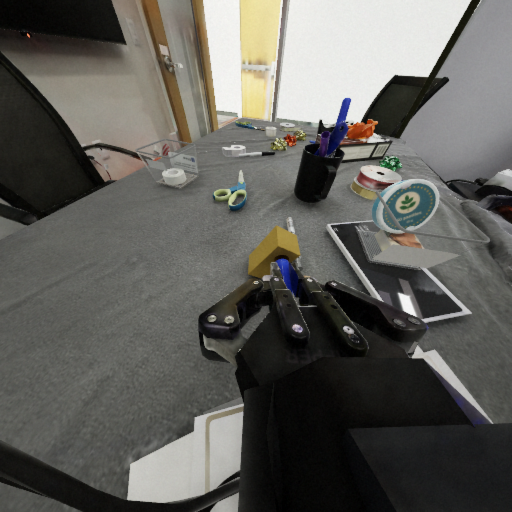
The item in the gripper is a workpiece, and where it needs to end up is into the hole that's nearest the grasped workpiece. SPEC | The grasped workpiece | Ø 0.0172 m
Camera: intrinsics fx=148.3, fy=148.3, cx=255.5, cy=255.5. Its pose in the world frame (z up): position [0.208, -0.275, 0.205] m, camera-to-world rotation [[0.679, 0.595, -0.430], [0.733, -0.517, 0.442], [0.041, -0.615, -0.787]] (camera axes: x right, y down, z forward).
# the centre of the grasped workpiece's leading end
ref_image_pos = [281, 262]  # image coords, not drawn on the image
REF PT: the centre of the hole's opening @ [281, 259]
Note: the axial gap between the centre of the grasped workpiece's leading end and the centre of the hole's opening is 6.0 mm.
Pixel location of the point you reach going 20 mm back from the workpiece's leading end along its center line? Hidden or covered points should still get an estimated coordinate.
[283, 276]
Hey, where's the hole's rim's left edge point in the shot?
[273, 260]
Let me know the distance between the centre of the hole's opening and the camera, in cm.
19.2 cm
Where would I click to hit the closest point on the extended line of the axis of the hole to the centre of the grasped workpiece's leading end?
[281, 263]
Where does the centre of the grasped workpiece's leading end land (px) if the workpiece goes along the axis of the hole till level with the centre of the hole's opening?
[281, 258]
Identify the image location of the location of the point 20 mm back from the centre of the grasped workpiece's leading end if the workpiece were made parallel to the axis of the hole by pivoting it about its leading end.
[283, 276]
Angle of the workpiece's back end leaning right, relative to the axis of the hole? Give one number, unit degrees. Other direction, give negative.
+1
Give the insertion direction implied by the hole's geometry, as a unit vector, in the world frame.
[-0.72, 0.70, 0.00]
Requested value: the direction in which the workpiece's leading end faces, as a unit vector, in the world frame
[-0.72, 0.69, -0.02]
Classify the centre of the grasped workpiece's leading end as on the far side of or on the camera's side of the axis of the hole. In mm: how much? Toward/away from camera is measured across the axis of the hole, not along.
Camera's side, 2 mm
